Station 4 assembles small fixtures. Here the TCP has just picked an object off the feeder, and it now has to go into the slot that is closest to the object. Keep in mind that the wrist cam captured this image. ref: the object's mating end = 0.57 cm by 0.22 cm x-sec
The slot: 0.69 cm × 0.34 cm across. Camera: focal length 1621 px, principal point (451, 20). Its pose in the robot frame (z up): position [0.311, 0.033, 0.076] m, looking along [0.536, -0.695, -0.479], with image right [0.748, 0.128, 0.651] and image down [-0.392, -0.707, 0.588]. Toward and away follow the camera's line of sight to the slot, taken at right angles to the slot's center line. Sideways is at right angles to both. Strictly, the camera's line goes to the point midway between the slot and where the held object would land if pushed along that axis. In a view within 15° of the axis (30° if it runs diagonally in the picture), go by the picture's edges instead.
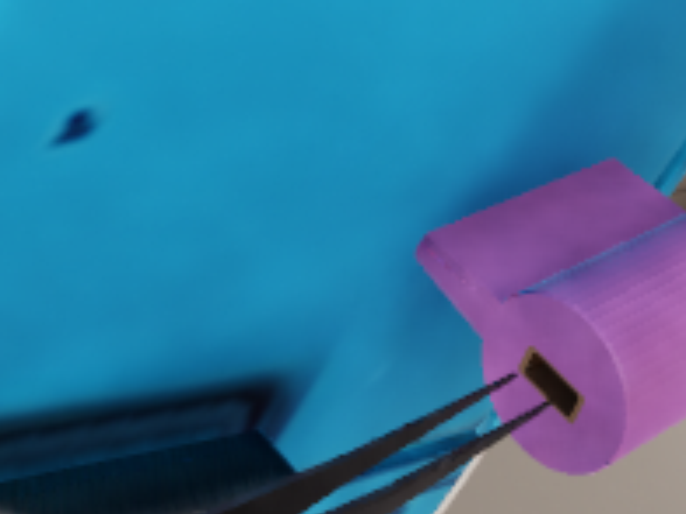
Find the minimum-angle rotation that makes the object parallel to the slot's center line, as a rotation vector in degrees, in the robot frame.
[-1, -3, 4]
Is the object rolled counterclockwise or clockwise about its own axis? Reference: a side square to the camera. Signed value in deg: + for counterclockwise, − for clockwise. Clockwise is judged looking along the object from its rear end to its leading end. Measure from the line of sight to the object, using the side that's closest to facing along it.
+30
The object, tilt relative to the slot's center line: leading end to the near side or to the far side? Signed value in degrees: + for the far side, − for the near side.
+5
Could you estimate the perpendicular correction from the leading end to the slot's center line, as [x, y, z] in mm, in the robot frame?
[-0.2, -0.7, 0.2]
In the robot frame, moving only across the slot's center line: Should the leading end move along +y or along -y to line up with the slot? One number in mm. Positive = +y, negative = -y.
-0.7
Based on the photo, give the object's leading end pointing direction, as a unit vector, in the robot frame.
[0.94, -0.33, -0.06]
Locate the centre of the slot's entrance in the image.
(551, 384)
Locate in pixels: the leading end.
(532, 389)
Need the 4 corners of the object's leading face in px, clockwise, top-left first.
(514, 371), (553, 401), (550, 407), (511, 376)
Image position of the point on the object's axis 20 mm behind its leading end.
(405, 462)
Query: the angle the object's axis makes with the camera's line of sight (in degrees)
42
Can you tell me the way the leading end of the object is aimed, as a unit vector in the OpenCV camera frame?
[0.62, -0.17, 0.76]
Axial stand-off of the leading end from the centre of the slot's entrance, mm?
3.1 mm
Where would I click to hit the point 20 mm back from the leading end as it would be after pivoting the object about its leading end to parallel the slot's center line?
(392, 464)
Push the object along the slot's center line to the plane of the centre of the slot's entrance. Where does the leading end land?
(551, 378)
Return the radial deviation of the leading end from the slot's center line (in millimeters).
0.7
